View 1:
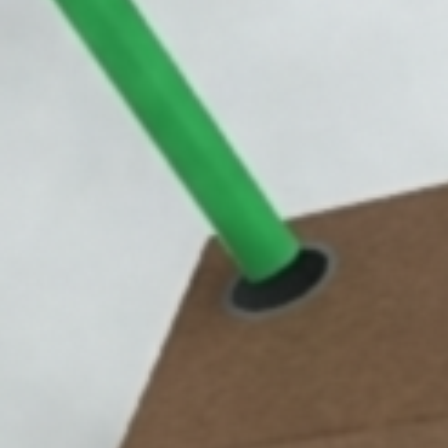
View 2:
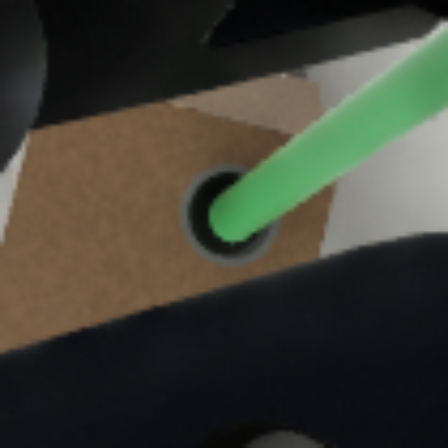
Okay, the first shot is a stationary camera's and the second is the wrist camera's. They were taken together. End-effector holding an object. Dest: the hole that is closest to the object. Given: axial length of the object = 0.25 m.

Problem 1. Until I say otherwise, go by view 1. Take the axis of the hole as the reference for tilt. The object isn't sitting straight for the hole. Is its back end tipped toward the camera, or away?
Away
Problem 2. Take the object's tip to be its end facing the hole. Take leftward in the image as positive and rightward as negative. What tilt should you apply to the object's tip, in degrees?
10°
